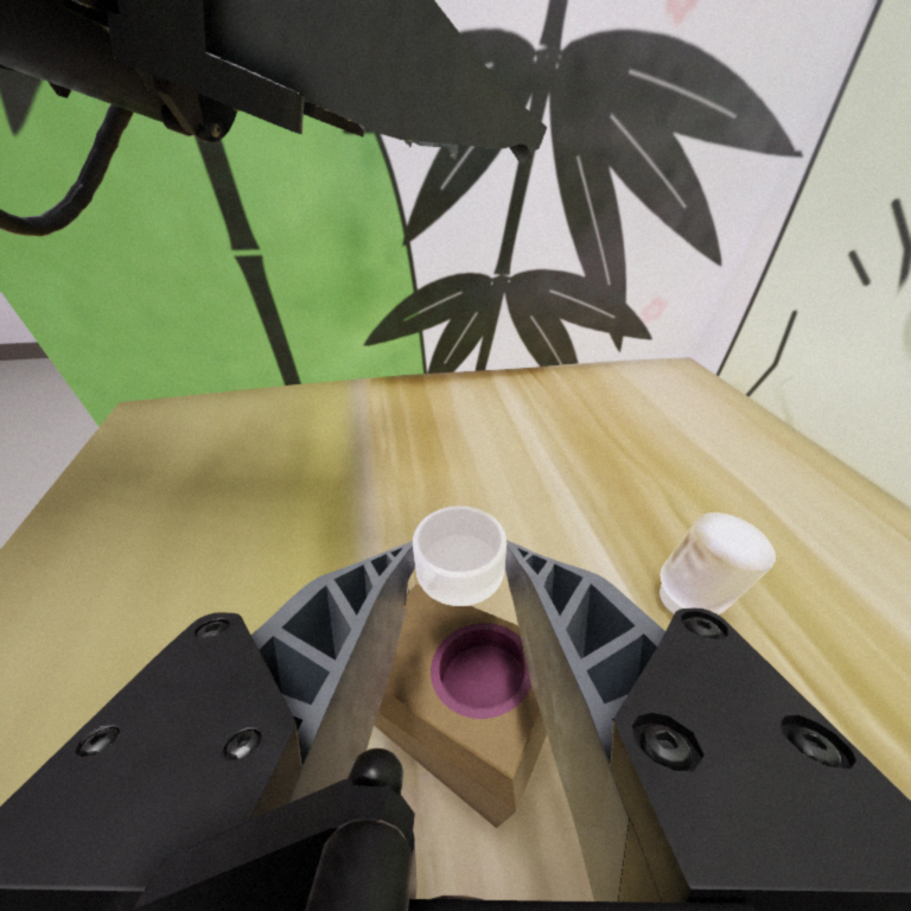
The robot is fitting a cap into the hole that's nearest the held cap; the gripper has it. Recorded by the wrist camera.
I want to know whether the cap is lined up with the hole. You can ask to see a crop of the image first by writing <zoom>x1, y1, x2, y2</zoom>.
<zoom>360, 440, 680, 760</zoom>
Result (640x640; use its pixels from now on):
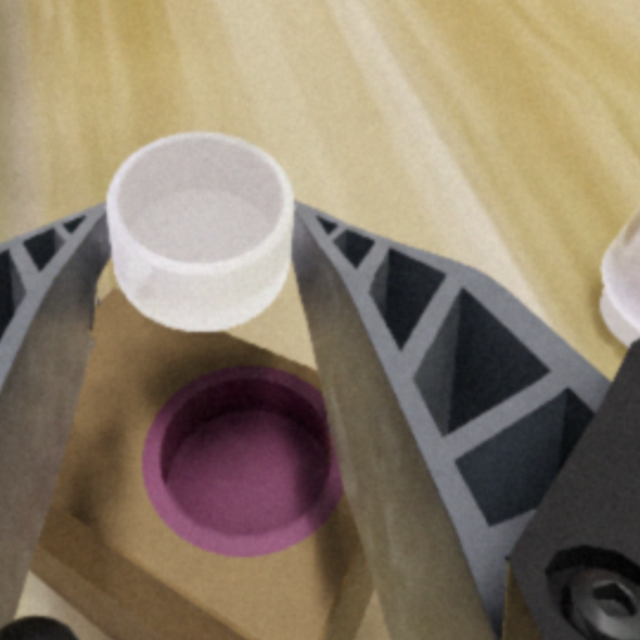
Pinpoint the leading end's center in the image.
(201, 255)
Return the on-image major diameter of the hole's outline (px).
172 px
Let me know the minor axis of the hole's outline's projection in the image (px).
157 px
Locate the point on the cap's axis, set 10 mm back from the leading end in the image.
(200, 212)
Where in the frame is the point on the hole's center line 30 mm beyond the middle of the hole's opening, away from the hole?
(226, 316)
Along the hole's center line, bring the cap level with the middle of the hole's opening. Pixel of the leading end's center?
(227, 431)
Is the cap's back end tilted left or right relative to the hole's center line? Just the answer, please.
Right
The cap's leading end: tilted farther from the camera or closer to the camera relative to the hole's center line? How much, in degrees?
Farther, 13.2 deg
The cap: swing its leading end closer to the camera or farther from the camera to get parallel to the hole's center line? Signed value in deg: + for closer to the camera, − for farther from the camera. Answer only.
13.2
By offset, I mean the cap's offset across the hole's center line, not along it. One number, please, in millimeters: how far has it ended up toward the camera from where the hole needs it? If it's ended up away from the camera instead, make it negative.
-3.8 mm
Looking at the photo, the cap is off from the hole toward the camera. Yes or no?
No
